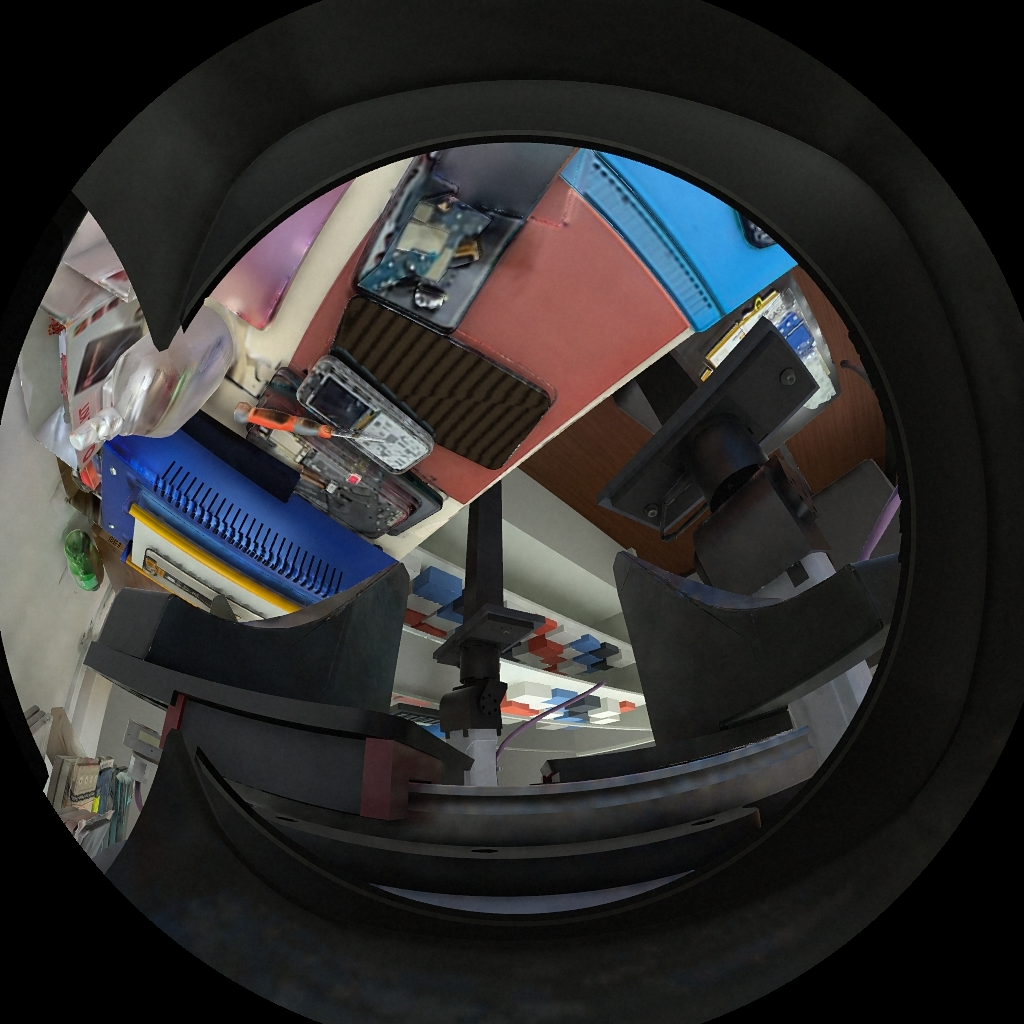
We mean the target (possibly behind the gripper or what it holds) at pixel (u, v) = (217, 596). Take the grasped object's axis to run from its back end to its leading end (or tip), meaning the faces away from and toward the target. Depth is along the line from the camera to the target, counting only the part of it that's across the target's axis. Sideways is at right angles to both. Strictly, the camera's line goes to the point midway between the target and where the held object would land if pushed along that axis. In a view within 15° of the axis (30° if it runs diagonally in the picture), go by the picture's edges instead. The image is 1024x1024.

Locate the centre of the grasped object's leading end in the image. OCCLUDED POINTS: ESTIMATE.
(208,599)
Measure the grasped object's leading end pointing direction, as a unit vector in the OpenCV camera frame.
[-0.02, -0.74, 0.67]
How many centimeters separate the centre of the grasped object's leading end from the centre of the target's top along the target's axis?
0.30 cm
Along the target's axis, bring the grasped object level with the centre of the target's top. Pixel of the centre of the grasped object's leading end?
(209,597)
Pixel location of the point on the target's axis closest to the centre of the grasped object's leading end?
(216,599)
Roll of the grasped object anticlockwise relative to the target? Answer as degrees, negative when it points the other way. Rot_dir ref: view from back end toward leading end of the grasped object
-1
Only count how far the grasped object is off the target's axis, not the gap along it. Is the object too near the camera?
No
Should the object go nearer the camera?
Yes
